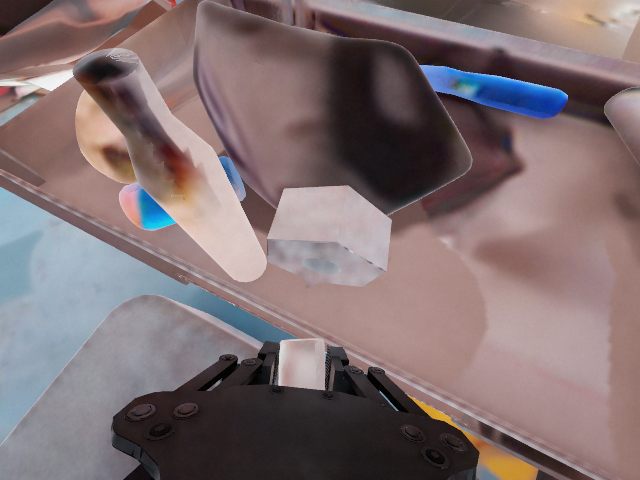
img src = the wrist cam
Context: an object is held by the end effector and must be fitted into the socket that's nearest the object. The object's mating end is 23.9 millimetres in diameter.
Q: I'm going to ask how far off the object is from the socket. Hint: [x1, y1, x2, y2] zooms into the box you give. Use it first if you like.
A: [230, 220, 440, 430]
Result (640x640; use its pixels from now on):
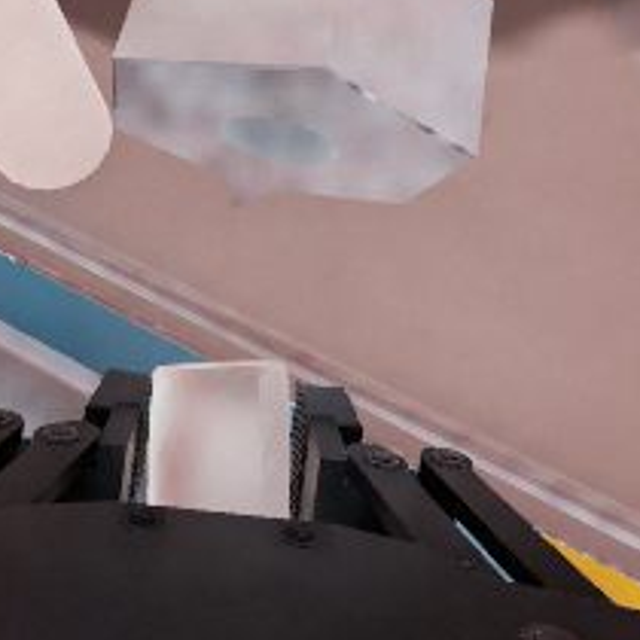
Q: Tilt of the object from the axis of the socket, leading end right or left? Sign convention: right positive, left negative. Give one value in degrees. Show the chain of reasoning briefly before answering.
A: Leading end at (218,364)
20 mm back along its center line: (219,493)
If it were straight, that would be at (190,492)
The difference has a component of 29.2 px right
At about 6.0 px/mm, that's 29.2 / 6.0 = 4.9 mm
Its tail end leans asin(4.9 / 20) = 14° that way, so its leading end points left
Final answer: -14
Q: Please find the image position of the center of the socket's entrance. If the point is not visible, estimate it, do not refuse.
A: (277,142)
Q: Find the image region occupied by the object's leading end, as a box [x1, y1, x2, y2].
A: [150, 361, 286, 369]
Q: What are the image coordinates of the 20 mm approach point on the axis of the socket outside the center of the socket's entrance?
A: (255,242)
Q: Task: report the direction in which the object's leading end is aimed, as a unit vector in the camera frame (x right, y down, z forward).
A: [-0.03, -0.94, 0.33]
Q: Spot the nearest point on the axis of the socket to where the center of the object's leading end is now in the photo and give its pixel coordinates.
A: (227,366)
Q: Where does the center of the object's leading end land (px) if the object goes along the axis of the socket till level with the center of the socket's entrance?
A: (269,144)
